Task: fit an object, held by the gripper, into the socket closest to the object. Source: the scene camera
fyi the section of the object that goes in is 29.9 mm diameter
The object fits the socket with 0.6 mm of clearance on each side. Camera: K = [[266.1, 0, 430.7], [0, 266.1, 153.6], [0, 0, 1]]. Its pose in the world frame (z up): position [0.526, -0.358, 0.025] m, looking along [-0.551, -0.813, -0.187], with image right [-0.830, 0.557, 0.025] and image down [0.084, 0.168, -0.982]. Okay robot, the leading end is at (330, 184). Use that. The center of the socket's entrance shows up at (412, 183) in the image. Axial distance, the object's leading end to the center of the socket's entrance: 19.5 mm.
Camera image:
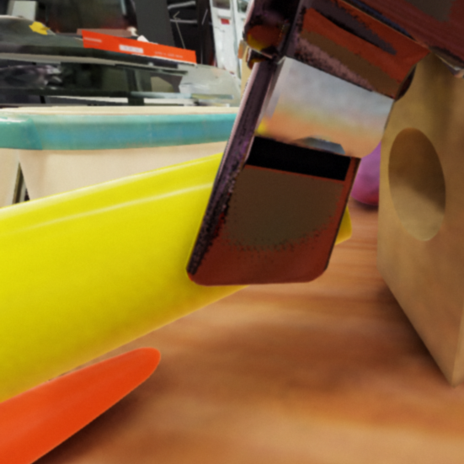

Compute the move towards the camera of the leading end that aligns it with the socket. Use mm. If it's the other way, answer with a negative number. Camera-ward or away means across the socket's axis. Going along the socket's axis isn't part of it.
+9
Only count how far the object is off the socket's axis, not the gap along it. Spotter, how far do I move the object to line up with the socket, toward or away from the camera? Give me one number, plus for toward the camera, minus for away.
+9 mm
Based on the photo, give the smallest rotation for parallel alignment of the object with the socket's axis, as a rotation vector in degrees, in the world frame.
[0, -13, 1]
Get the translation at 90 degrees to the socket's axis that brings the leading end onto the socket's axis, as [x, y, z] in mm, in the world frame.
[0.0, 9.2, -0.3]
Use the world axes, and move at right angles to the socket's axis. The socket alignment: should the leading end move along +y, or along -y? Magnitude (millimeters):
9 mm +y
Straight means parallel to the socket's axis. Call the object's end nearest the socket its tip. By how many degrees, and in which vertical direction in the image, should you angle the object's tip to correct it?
12° down
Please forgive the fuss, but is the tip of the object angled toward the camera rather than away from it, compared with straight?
Yes
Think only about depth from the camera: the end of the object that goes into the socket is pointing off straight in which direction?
Toward the camera
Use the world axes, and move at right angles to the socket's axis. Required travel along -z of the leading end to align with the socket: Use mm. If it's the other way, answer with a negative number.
0
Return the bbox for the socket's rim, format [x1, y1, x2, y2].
[388, 127, 445, 240]
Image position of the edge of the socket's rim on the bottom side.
(420, 240)
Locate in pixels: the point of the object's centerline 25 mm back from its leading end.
(215, 224)
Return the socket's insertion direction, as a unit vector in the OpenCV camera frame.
[0.83, -0.08, 0.55]
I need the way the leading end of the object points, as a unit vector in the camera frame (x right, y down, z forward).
[0.82, -0.30, 0.49]
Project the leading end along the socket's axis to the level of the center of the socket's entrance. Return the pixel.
(397, 174)
